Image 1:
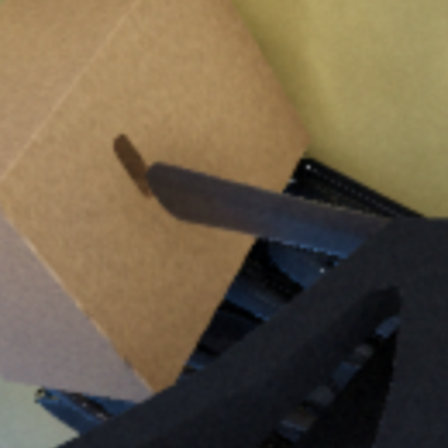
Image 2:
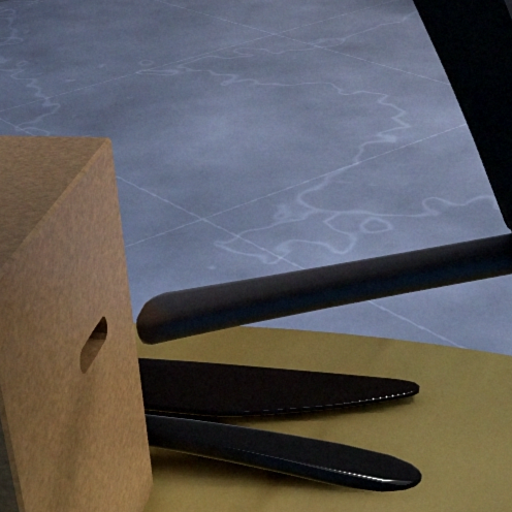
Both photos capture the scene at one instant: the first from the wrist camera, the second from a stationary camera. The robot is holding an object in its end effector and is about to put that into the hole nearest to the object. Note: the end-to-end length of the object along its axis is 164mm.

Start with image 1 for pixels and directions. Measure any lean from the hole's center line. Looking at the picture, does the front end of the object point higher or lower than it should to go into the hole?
higher
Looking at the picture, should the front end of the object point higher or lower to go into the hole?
lower
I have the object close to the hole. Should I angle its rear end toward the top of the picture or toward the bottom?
Top
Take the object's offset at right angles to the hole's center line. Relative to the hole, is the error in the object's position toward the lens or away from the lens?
Toward the lens
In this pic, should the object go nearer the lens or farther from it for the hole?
Farther
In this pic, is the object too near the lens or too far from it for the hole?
Too near
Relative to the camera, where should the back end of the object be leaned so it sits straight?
Away from the camera
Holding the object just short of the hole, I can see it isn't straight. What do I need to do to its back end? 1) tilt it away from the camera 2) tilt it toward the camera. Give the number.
1
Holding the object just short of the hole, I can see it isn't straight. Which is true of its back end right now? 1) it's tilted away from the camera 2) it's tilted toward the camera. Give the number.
2
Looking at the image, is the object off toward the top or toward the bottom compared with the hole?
It's off toward the bottom of the image.
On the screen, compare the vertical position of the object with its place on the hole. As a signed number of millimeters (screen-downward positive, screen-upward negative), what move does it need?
-4 mm
